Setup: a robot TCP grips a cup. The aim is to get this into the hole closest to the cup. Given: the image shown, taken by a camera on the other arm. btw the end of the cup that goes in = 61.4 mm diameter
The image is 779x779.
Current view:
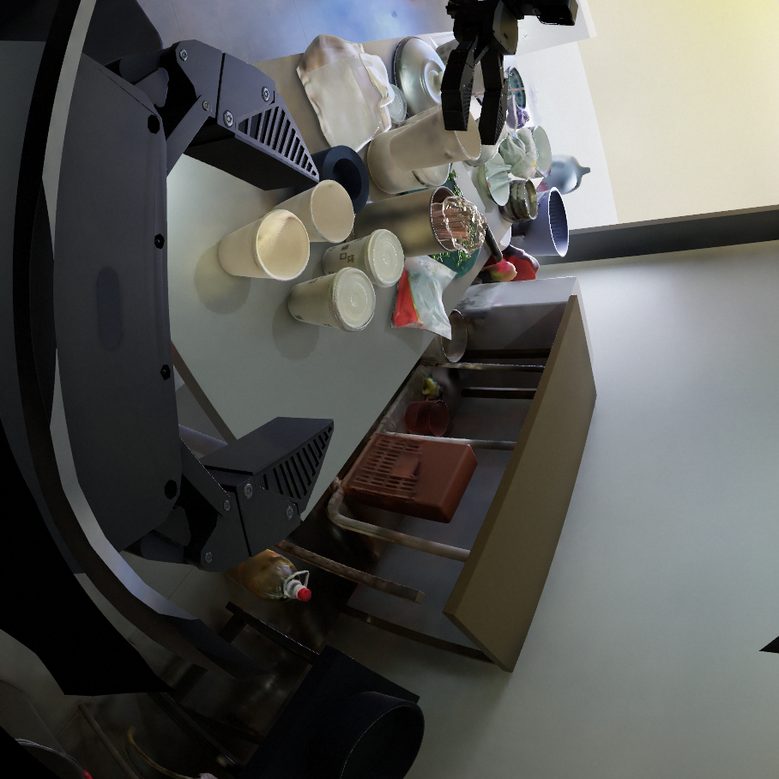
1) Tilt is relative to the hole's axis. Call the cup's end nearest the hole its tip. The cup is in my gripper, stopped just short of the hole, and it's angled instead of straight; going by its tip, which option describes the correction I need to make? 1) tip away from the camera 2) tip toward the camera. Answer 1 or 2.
1
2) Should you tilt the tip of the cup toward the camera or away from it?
away
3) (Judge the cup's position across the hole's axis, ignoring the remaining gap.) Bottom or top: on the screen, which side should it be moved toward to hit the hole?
bottom
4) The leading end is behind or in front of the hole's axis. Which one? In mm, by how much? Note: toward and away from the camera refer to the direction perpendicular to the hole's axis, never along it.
Hard to tell from this view: probably between 3.0 mm in front and 7.0 mm behind. A closer look or another angle would help.
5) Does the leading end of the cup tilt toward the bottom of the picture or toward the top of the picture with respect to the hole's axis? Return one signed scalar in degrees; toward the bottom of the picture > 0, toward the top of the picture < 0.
+6
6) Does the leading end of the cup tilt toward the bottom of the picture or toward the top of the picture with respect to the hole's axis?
down
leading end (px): (401, 153)
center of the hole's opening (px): (347, 179)
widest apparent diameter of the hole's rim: 44 px
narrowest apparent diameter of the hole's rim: 28 px
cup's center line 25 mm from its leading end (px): (416, 147)
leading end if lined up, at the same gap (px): (402, 165)
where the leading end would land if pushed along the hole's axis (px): (347, 168)
